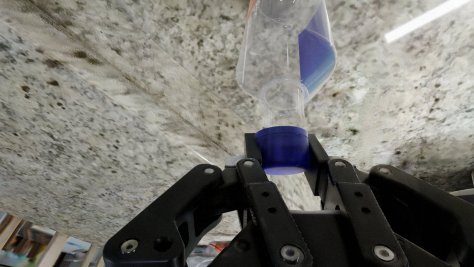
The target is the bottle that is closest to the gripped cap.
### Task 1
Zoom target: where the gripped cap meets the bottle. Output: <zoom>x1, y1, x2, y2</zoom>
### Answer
<zoom>230, 90, 330, 190</zoom>
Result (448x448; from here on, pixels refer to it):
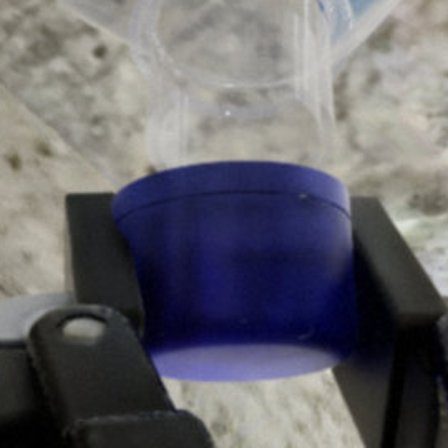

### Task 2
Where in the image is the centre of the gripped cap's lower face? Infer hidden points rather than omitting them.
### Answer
[227, 200]

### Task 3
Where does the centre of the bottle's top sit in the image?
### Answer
[238, 142]

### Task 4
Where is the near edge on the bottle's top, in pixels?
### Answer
[239, 72]

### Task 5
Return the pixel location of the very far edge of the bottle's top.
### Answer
[237, 205]

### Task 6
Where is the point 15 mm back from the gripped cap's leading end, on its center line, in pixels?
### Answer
[233, 310]

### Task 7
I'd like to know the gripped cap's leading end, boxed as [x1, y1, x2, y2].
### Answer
[111, 159, 347, 234]

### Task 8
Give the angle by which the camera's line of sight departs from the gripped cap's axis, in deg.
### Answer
71.5

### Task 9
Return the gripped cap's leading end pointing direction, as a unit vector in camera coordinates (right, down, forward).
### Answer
[0.00, -0.95, 0.33]

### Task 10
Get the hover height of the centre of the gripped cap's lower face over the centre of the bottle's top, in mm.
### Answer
6

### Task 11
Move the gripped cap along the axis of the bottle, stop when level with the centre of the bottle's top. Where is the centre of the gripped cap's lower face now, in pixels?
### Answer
[228, 166]

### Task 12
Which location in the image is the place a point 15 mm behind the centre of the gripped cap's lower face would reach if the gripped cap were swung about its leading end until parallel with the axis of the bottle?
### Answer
[226, 291]

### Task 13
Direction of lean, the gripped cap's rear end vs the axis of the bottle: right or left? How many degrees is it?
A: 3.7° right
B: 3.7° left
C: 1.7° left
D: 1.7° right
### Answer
A

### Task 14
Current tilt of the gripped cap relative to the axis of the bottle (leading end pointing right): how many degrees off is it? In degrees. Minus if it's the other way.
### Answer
-3.7

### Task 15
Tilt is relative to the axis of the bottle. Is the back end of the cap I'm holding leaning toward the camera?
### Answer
No.

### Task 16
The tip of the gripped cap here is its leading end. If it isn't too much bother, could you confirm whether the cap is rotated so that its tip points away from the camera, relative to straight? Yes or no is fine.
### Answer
No

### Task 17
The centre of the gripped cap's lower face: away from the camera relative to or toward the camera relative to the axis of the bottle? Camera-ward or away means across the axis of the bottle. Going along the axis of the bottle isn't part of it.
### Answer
away

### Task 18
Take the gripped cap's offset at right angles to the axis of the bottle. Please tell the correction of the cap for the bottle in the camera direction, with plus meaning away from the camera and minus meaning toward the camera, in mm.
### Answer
-5 mm
